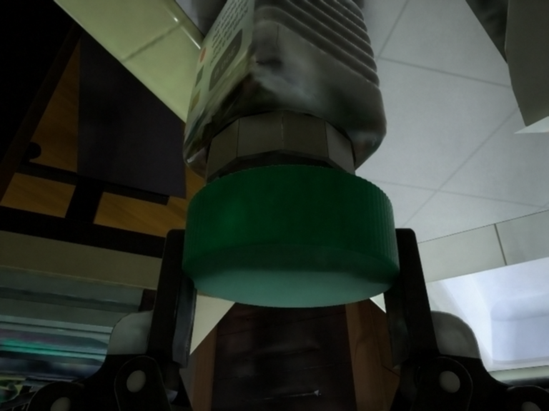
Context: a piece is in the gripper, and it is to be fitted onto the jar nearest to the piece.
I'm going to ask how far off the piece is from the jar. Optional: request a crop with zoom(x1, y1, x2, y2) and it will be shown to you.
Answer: zoom(140, 10, 440, 310)
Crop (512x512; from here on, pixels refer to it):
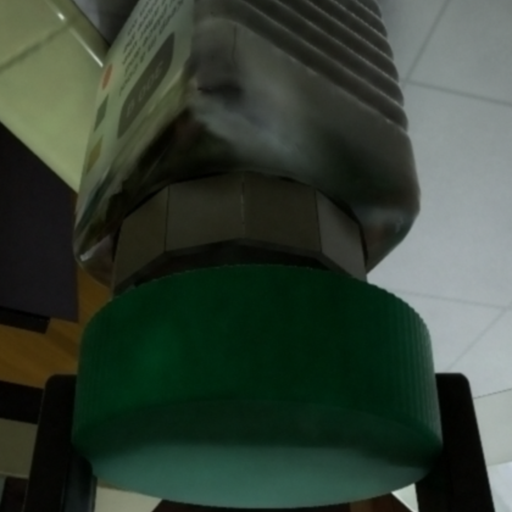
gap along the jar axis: 15.8 mm
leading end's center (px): [254, 360]
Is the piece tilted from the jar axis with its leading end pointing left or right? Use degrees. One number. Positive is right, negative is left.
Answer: 1
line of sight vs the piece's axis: 64 deg
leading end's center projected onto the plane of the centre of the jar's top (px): [252, 296]
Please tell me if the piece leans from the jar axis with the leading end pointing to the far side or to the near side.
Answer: near side
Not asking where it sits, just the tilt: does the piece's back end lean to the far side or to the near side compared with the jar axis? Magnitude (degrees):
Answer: far side, 6 deg
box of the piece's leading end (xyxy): [81, 262, 430, 421]
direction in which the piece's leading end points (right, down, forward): [0.01, -0.88, 0.48]
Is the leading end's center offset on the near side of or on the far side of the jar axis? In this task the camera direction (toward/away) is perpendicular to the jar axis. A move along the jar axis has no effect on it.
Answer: near side
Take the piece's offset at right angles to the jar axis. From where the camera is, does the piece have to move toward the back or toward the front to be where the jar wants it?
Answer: back
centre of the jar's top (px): [239, 330]
